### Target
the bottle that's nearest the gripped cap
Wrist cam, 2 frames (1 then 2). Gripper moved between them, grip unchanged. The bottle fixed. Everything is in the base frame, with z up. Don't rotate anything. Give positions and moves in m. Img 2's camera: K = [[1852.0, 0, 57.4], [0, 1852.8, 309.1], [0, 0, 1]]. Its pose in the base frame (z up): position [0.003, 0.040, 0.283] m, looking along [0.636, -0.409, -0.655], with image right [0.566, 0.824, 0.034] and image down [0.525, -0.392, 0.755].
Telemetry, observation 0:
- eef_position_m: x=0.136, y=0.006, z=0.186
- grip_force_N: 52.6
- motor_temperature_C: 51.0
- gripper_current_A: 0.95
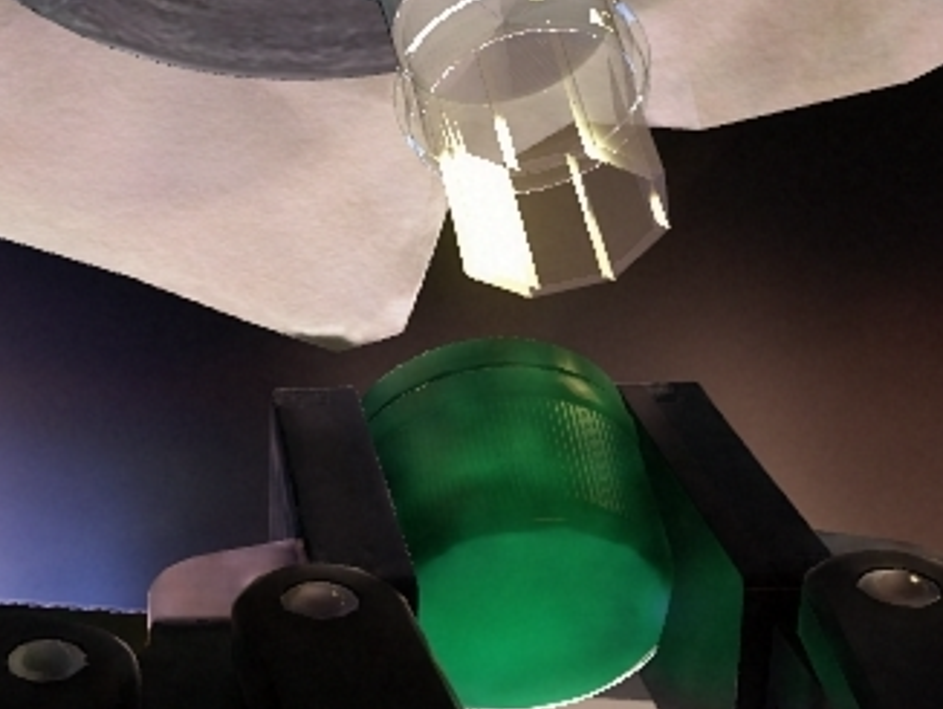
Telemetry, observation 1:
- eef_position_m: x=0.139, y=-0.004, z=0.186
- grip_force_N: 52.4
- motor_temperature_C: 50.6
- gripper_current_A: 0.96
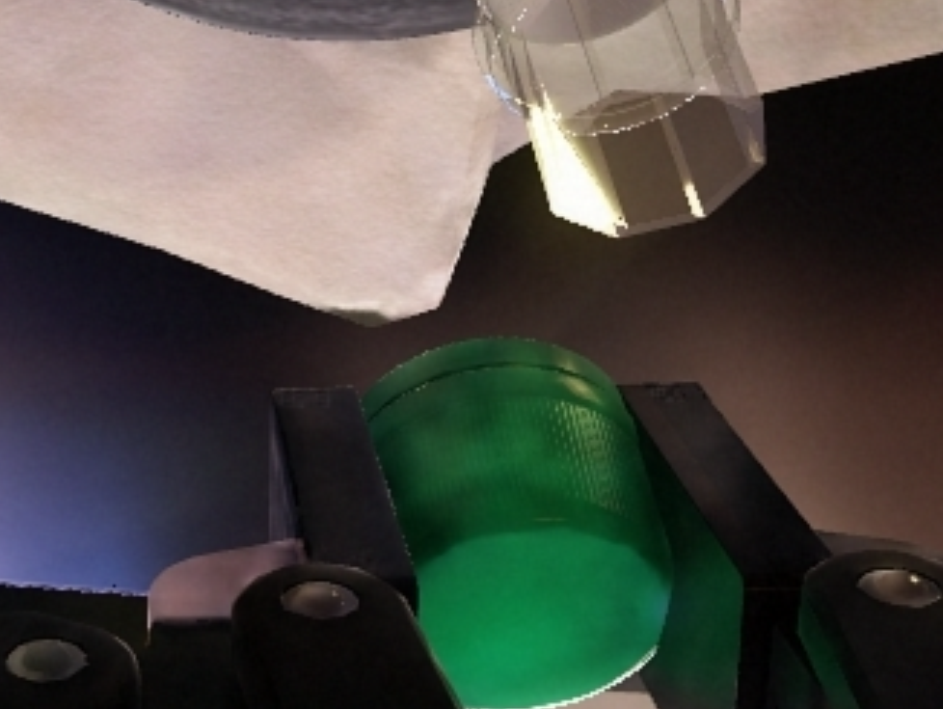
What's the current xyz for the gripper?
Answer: x=0.139, y=-0.004, z=0.186
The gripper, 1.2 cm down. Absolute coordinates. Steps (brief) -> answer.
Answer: Now at x=0.139, y=-0.004, z=0.186
Move by x=0.000, y=0.000, z=-0.012
x: 0.139 + 0.000 = 0.139
y: -0.004 + 0.000 = -0.004
z: 0.186 - 0.012 = 0.174
So: x=0.139, y=-0.004, z=0.174
